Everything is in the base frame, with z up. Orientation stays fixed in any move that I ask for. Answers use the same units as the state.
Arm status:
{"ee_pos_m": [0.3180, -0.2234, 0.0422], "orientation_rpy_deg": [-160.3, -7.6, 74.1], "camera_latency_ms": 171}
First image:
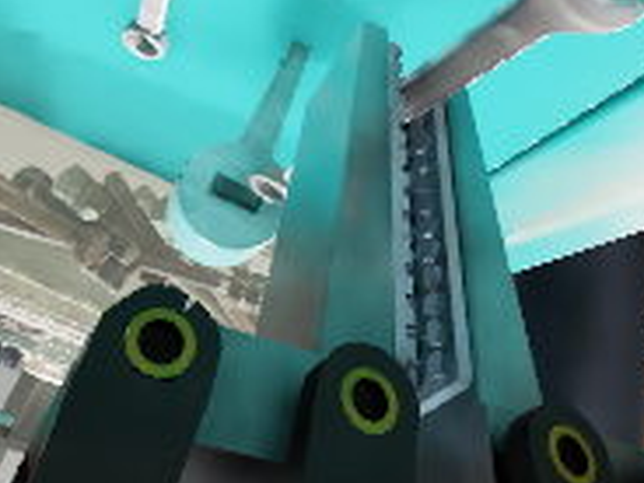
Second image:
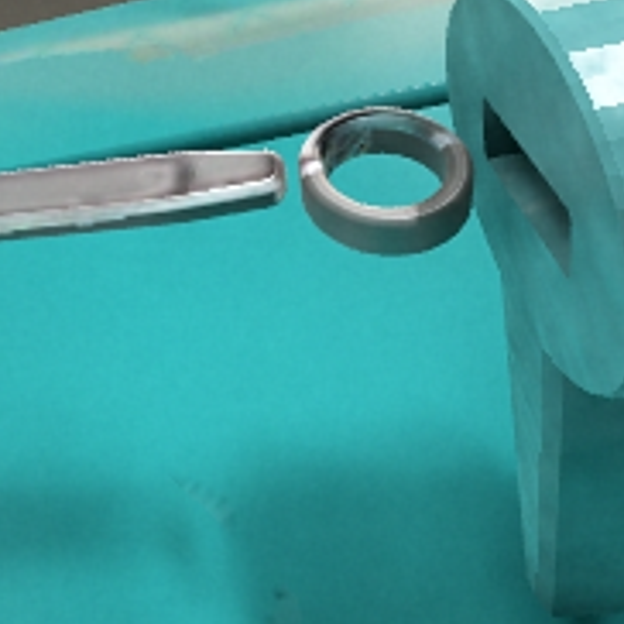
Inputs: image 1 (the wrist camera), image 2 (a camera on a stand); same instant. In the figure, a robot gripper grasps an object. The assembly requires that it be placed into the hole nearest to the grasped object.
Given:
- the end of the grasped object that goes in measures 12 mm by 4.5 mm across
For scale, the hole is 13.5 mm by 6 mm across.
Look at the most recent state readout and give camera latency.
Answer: 171 ms
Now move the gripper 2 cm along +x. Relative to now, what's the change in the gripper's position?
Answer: [0.0200, 0.0000, 0.0000]
